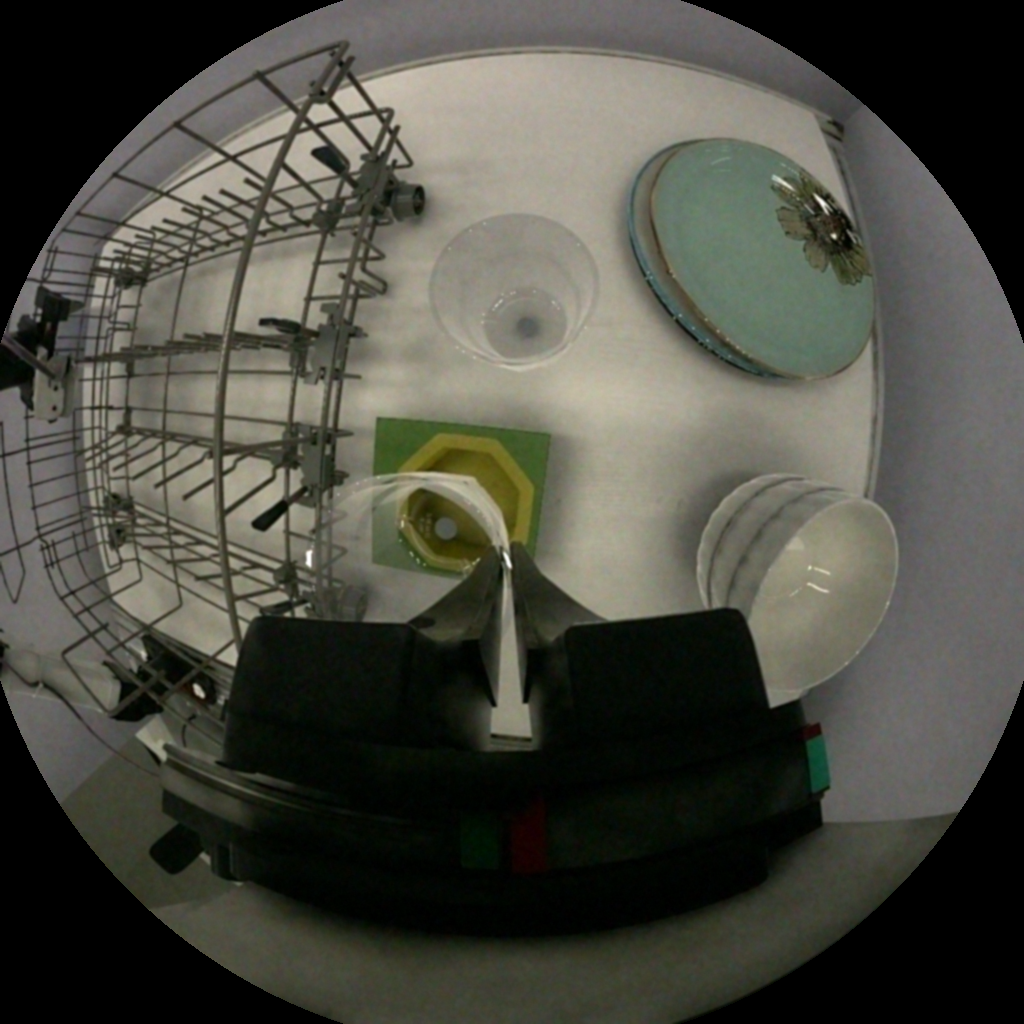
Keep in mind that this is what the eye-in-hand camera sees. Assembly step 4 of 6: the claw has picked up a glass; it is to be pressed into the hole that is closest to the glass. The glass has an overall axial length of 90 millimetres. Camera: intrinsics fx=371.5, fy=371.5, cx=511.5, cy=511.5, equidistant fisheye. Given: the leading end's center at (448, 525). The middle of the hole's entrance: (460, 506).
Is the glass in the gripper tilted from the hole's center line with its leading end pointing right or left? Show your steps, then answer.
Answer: Leading end at (448, 525)
50 mm back along its center line: (427, 553)
If it were straight, that would be at (418, 554)
The difference has a component of 8.9 px right
At about 2.0 px/mm, that's 8.9 / 2.0 = 4.4 mm
Its back end leans asin(4.4 / 50) = 5° that way, so its leading end points left
Final answer: left
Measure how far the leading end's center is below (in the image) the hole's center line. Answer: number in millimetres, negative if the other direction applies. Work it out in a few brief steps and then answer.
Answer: Leading end at (448, 525), hole at (460, 506)
Gap along the axis ≈ 9.1 mm
Pushed straight in, it lands at (452, 521)
Its miss has a component of 15.9 px down in the image
Scale that way ≈ 1.59 px/mm
Offset = 15.9 / 1.59 = 10.0 mm
Final answer: 10.0
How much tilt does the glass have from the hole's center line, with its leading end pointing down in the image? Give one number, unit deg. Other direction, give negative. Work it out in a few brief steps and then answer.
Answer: Leading end at (448, 525)
50 mm back along its center line: (427, 553)
If it were straight, that would be at (418, 554)
The difference has a component of 1.4 px up in the image
At about 2.02 px/mm, that's 1.4 / 2.02 = 0.7 mm
Its back end leans asin(0.7 / 50) = 1° that way, so its leading end points down in the image
Final answer: 1
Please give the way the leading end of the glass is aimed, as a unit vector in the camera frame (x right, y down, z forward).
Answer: [0.03, -0.22, 0.97]
